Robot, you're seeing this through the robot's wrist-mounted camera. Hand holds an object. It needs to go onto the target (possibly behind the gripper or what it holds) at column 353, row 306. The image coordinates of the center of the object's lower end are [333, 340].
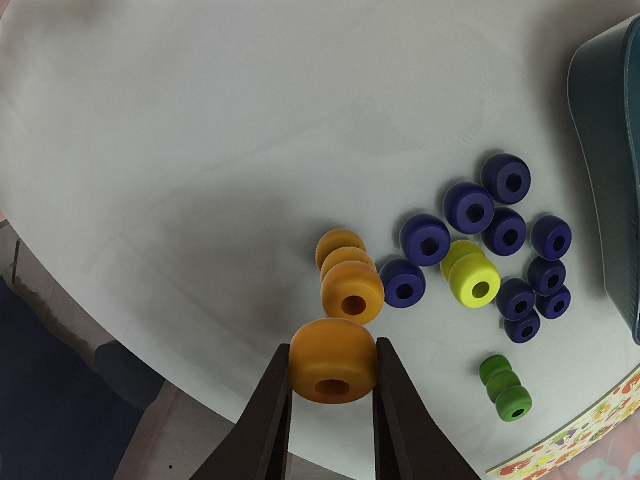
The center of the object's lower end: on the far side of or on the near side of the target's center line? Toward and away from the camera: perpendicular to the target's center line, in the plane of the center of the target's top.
Near side
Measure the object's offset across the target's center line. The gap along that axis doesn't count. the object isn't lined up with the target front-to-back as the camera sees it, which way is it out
forward, toward the camera
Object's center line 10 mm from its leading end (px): [332, 364]
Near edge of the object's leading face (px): [330, 314]
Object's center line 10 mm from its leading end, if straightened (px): [332, 361]
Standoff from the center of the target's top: 30 mm
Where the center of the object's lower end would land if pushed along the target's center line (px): [333, 290]
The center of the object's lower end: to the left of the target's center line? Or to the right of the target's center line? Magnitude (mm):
Left, 8 mm
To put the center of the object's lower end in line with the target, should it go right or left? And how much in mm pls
Right, 8 mm
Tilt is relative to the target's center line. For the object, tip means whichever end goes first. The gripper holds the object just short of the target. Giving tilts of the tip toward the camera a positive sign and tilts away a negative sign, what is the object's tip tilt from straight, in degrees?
+10°
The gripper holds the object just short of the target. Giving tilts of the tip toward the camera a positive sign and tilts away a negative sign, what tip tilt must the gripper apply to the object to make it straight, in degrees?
-10°
